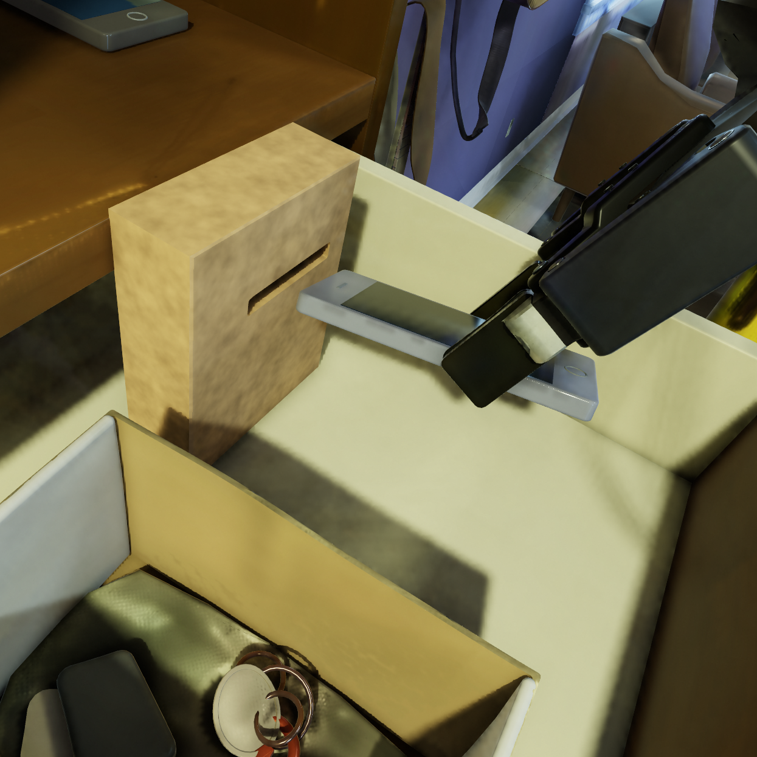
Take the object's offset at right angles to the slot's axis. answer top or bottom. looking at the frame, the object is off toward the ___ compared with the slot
top
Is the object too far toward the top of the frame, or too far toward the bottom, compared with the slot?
Too far toward the top
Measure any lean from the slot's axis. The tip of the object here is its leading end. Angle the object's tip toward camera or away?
away
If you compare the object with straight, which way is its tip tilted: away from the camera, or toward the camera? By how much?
Toward the camera, 5 degrees
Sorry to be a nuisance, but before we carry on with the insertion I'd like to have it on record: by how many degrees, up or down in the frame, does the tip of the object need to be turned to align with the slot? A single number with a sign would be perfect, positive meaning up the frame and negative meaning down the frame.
+9°
